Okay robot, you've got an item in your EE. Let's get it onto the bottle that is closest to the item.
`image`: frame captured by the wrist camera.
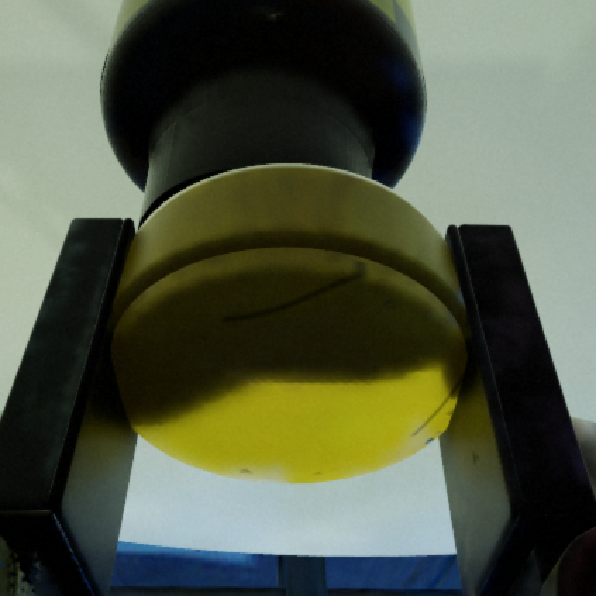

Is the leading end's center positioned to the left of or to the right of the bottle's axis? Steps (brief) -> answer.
Leading end at (288, 297), bottle at (256, 256)
Gap along the axis ≈ 8.6 mm
Pushed straight on, it lands at (289, 244)
Its miss has a component of 31.9 px to the right
Scale that way ≈ 7.65 px/mm
Offset = 31.9 / 7.65 = 4.2 mm
So: right

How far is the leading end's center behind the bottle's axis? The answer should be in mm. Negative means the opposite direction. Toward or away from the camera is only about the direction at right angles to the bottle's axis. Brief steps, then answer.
Leading end at (288, 297), bottle at (256, 256)
Gap along the axis ≈ 8.6 mm
Pushed straight on, it lands at (289, 244)
Its miss has a component of 13.1 px toward the viewer
Scale that way ≈ 4.94 px/mm
Offset = 13.1 / 4.94 = 2.7 mm
So: -2.7

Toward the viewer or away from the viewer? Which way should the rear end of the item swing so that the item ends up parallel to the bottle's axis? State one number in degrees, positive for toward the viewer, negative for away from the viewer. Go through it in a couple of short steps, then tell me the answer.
If it were straight, the item would be seen about 54° from end-on
It's seen about 47° from end-on
Its rear end leans 54 - 47 = 7° toward the viewer, so its leading end points away from the viewer
So: -7
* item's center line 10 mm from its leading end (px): (287, 362)
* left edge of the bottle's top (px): (136, 253)
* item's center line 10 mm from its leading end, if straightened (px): (288, 368)
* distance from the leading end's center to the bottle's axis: 4.9 mm
